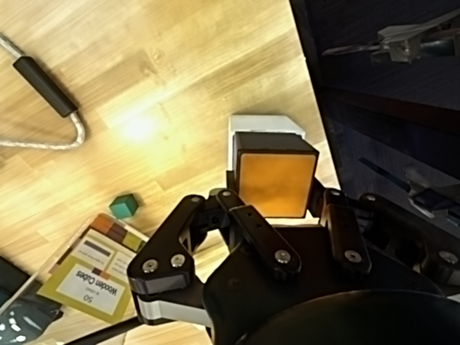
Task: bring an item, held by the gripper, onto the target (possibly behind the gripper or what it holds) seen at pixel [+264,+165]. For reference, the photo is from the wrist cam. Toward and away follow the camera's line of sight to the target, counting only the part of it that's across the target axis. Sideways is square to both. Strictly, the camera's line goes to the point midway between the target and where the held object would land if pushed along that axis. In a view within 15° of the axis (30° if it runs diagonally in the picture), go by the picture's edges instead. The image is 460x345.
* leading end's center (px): (262, 160)
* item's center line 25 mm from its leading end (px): (267, 170)
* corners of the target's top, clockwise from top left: (229, 130), (306, 131), (294, 195), (228, 195)
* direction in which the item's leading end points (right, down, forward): [-0.01, -0.41, 0.91]
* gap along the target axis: 10 mm
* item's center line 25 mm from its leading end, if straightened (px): (266, 172)
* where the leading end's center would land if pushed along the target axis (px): (260, 155)

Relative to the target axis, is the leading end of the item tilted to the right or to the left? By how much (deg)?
1° left

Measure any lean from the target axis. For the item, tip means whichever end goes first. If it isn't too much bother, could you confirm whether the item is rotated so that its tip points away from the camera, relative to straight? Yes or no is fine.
Yes

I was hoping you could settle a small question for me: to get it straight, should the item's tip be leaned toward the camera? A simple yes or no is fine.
Yes

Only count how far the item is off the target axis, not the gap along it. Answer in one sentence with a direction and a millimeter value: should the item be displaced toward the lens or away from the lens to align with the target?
It should be displaced 12 mm away from the lens.
